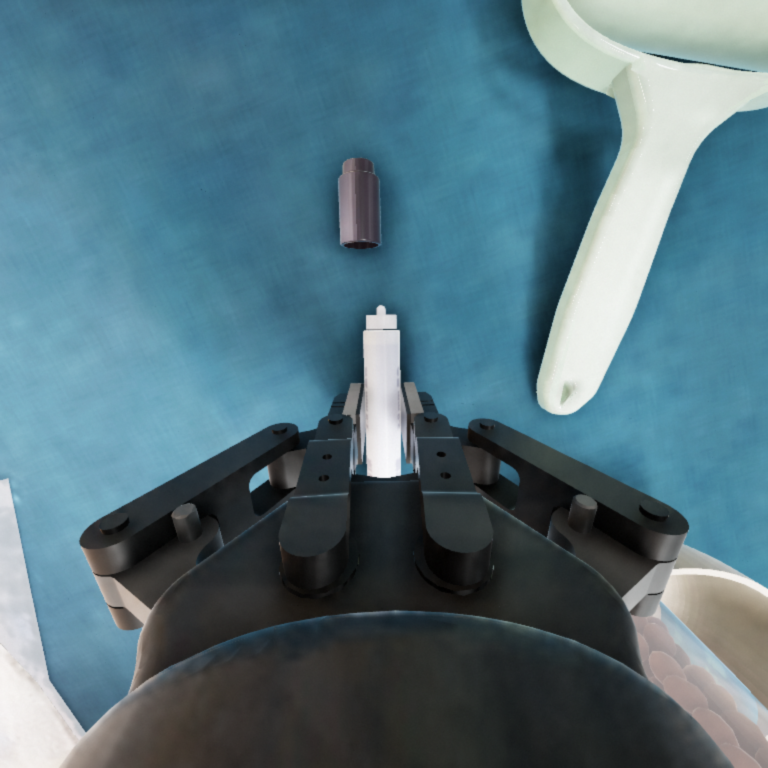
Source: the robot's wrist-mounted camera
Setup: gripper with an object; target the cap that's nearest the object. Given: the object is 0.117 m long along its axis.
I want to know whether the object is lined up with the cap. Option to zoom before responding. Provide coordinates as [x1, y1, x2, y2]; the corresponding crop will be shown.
[270, 230, 480, 440]
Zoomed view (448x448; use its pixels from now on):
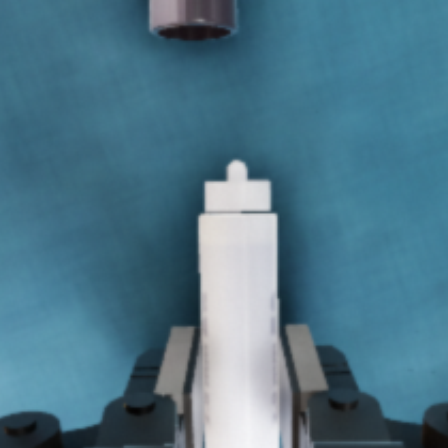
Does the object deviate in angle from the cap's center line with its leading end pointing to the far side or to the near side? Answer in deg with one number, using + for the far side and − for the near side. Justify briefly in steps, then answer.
Leading end at (236,160)
50 mm back along its center line: (241,389)
If it were straight, that would be at (241,386)
The difference has a component of 2.7 px to the near side
At about 1.32 px/mm, that's 2.7 / 1.32 = 2.0 mm
Its back end leans asin(2.0 / 50) = 2° that way, so its leading end points to the far side
Answer: 2
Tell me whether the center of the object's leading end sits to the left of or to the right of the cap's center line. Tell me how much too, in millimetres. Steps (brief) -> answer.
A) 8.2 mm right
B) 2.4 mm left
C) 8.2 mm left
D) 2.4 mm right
Leading end at (236,160), cap at (194,32)
Gap along the axis ≈ 25.9 mm
Pushed straight in, it lands at (234,30)
Its miss has a component of 39.9 px right
Scale that way ≈ 4.87 px/mm
Offset = 39.9 / 4.87 = 8.2 mm
Answer: A
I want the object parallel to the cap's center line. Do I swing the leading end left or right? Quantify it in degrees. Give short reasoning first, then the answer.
Leading end at (236,160)
50 mm back along its center line: (241,389)
If it were straight, that would be at (241,386)
The difference has a component of 0.5 px left
At about 4.42 px/mm, that's 0.5 / 4.42 = 0.1 mm
Its back end leans asin(0.1 / 50) = 0° that way
Answer: 0°
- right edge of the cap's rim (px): (231,32)
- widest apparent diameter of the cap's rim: 74 px
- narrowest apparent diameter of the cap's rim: 15 px
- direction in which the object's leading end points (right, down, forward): [-0.02, -0.98, -0.17]
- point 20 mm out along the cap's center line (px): (197,133)
